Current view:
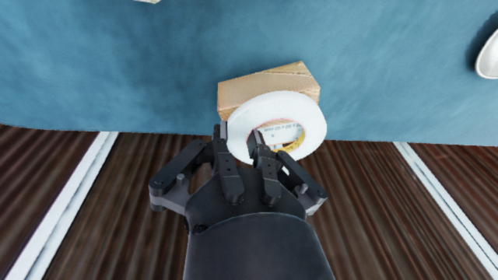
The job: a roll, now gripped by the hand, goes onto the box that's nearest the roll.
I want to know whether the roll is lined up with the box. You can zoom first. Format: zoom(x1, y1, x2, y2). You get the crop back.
zoom(170, 50, 350, 230)
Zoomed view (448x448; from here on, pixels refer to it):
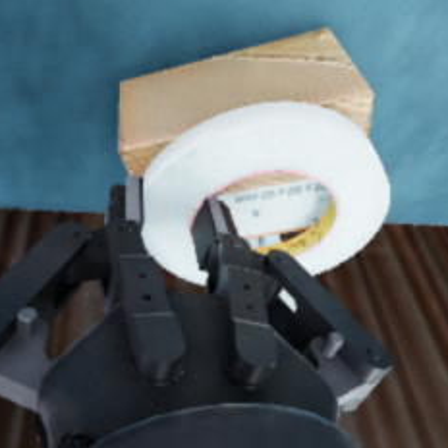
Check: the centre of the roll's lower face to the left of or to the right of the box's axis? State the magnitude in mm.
Right, 1 mm
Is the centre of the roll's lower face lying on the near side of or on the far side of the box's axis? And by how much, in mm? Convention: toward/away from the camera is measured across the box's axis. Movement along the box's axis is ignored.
Far side, 6 mm
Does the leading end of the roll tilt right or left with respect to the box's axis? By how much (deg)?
Right, 2°
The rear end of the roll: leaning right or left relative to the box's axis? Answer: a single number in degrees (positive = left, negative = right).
+2
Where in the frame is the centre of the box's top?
(252, 189)
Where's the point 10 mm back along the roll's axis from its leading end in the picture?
(261, 221)
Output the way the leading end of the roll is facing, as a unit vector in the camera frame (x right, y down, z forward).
[-0.04, -0.79, 0.61]
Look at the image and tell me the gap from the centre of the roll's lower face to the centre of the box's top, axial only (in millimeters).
6 mm
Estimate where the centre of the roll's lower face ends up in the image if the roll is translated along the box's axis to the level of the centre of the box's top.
(256, 197)
